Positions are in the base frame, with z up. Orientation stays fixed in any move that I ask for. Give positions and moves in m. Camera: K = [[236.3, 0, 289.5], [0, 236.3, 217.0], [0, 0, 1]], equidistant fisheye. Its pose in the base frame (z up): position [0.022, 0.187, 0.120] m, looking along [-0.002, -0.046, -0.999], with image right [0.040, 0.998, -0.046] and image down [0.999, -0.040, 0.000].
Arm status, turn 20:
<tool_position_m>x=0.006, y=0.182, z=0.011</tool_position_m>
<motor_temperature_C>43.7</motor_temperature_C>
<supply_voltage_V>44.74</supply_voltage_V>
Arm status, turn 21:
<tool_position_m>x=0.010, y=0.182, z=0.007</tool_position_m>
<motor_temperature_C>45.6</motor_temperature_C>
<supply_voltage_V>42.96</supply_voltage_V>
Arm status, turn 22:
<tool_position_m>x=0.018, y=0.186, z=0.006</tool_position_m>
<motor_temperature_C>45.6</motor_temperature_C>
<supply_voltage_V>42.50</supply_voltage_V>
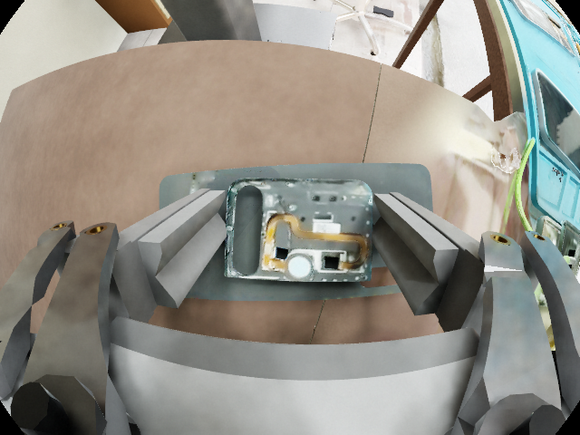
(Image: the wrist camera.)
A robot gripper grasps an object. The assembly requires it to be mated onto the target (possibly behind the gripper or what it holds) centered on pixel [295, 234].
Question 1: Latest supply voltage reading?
42.50 V
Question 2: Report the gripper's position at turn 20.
x=0.006, y=0.182, z=0.011
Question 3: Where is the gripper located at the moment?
x=0.018, y=0.186, z=0.006
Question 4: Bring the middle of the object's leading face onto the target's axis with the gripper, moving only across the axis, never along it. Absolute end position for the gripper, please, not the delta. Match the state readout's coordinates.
x=0.021, y=0.184, z=0.006
